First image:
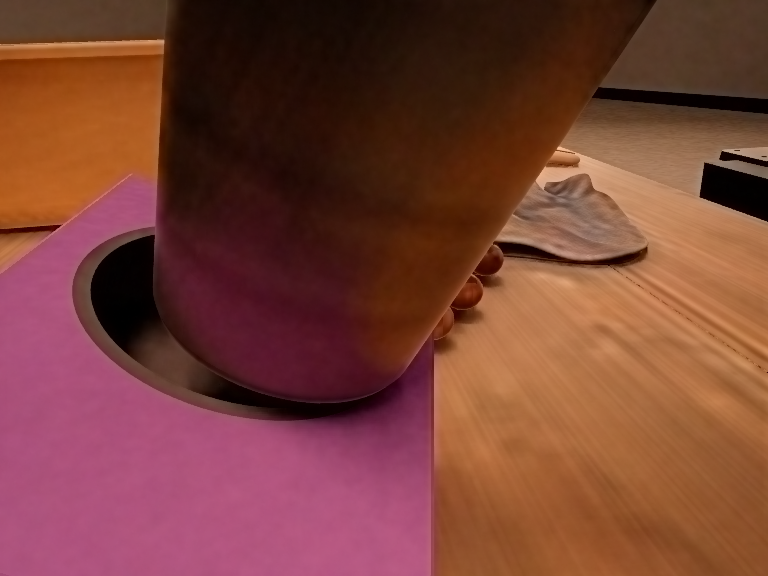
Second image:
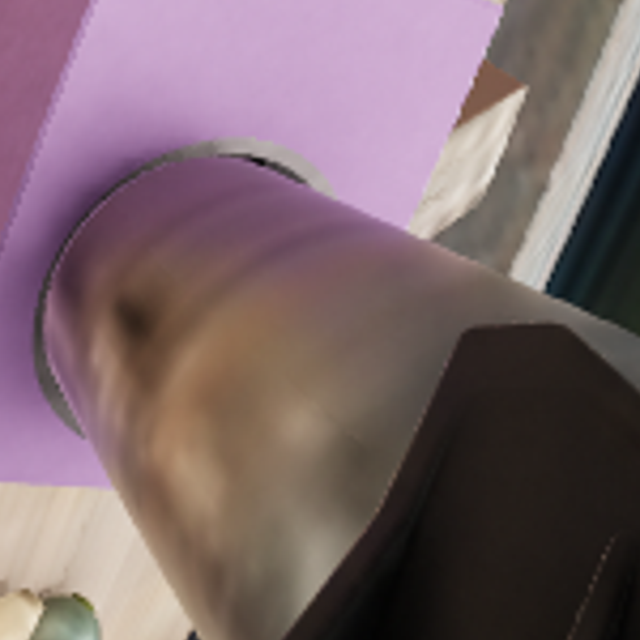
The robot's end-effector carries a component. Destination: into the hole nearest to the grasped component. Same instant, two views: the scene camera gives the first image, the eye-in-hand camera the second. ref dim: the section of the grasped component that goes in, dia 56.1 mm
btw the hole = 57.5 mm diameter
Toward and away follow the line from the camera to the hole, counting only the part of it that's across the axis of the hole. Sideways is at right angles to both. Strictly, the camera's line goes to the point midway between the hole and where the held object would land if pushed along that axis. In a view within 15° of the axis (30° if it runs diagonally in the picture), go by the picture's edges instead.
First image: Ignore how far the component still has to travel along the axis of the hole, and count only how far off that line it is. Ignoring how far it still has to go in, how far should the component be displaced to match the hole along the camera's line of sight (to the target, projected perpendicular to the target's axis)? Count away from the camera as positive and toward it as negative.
+4 mm

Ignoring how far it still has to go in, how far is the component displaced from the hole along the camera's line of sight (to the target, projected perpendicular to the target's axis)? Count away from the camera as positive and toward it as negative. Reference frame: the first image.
-4 mm

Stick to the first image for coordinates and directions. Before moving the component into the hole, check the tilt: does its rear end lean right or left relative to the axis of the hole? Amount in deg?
left, 1°

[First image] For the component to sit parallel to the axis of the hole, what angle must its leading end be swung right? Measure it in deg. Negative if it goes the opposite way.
-1
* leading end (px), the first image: [286, 318]
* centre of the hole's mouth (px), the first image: [244, 307]
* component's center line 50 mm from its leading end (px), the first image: [370, 72]
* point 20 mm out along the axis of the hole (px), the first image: [272, 222]
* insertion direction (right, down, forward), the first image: [-0.36, 0.81, 0.46]
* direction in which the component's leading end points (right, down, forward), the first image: [-0.34, 0.81, 0.47]
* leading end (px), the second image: [175, 289]
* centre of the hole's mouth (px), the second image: [199, 304]
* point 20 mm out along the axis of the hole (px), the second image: [258, 362]
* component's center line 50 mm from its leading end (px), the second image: [349, 449]
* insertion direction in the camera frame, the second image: [-0.51, -0.34, 0.79]
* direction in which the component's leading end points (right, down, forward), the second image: [-0.53, -0.34, 0.78]
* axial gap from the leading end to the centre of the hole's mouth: 3 mm
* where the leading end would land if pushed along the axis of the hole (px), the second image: [167, 281]
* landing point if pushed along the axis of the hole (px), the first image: [281, 330]
